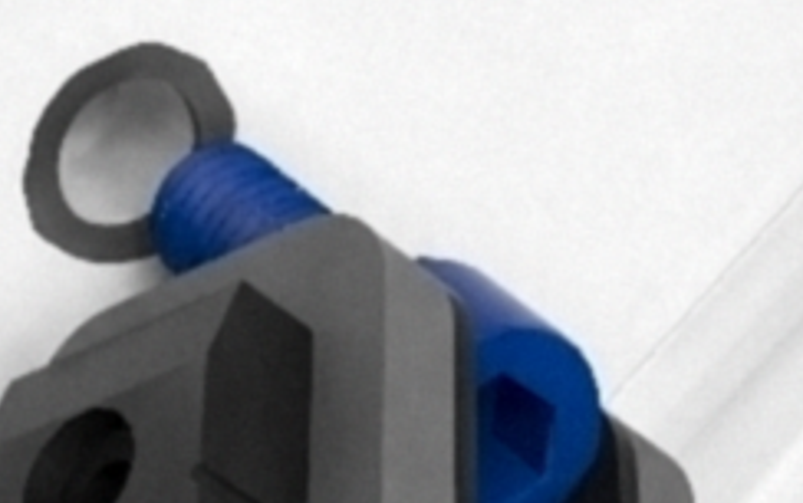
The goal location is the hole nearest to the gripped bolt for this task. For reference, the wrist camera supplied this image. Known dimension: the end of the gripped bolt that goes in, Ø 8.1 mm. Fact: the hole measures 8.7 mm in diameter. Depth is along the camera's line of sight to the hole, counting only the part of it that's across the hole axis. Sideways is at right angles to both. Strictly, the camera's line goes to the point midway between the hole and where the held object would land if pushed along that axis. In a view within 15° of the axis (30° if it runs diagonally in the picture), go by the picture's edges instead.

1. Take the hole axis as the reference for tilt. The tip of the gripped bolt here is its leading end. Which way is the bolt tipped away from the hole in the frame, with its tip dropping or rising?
rising
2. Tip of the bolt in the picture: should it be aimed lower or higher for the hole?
lower
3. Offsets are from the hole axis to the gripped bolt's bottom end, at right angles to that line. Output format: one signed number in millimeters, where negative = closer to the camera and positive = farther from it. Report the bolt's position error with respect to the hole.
5.9
